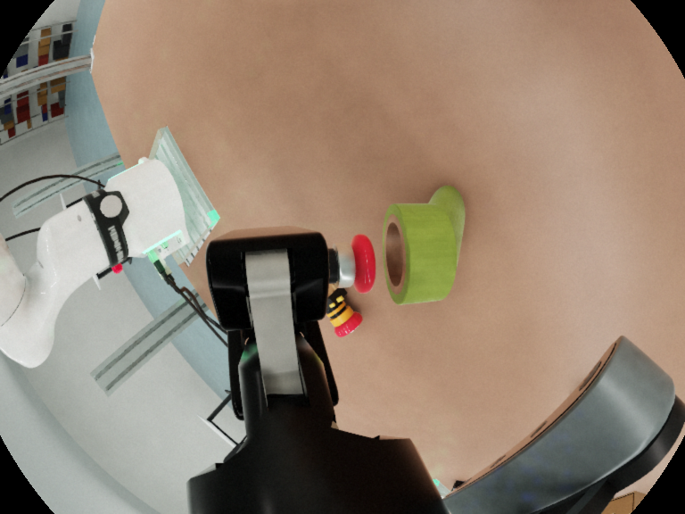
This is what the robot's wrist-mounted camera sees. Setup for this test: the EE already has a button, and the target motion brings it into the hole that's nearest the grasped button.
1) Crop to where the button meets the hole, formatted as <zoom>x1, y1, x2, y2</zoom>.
<zoom>300, 220, 430, 350</zoom>
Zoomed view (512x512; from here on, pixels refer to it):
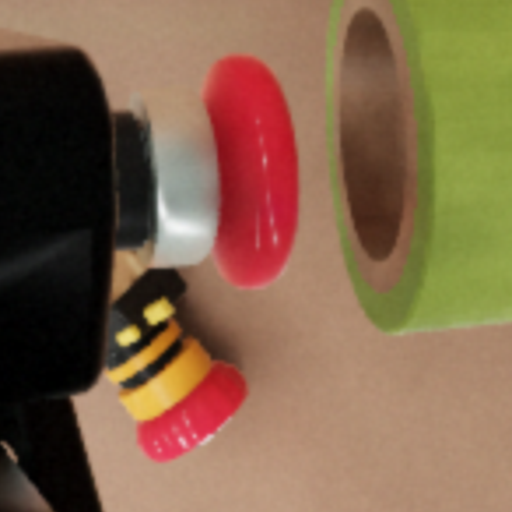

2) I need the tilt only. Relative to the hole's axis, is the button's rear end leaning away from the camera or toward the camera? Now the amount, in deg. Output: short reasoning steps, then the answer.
If it were straight, the button would be seen about 81° from end-on
It's seen about 72° from end-on
Its rear end leans 81 - 72 = 9° toward the camera, so its leading end points away from the camera
=> toward, 9°
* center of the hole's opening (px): (368, 135)
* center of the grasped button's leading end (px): (270, 169)
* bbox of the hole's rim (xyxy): [338, 7, 406, 262]
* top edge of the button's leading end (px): (263, 60)
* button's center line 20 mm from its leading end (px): (156, 177)
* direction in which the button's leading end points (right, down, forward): [0.97, -0.06, 0.22]
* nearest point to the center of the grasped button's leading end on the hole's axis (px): (271, 141)
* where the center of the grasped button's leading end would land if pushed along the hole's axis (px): (366, 163)
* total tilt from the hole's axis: 9°
